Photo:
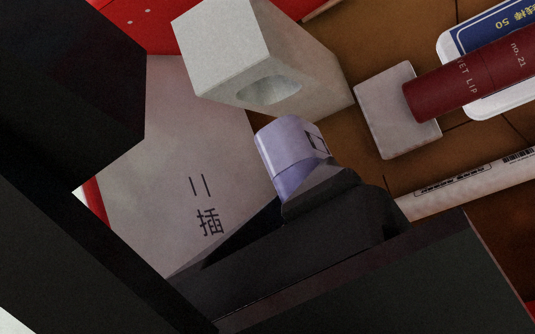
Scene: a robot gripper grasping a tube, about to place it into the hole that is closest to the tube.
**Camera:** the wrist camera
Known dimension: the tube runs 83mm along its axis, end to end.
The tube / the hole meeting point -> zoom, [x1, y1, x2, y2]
[190, 80, 340, 230]
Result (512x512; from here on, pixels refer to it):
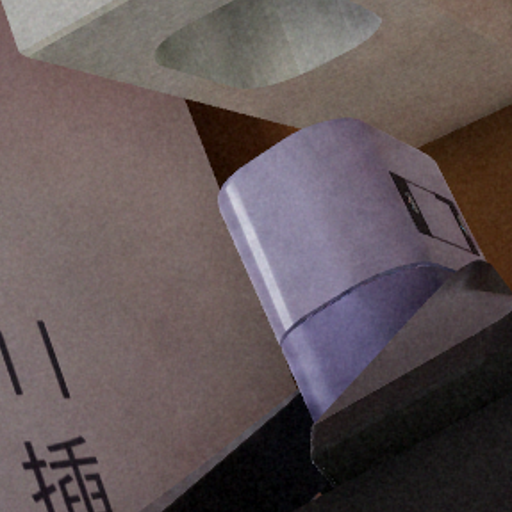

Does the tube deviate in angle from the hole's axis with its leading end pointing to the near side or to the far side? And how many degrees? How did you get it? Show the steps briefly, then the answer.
If it were straight, the tube would be seen about 77° from end-on
It's seen about 68° from end-on
Its rear end leans 77 - 68 = 9° to the near side, so its leading end points to the far side
=> far side, 9°

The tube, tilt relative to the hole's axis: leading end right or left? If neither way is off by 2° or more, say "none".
left

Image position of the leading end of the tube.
[329, 179]

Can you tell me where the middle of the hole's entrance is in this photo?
[272, 39]

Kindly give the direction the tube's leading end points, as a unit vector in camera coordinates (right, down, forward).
[-0.38, -0.86, 0.33]

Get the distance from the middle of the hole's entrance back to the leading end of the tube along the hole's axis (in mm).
19.7 mm

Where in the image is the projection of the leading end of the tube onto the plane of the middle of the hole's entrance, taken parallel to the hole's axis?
[276, 38]
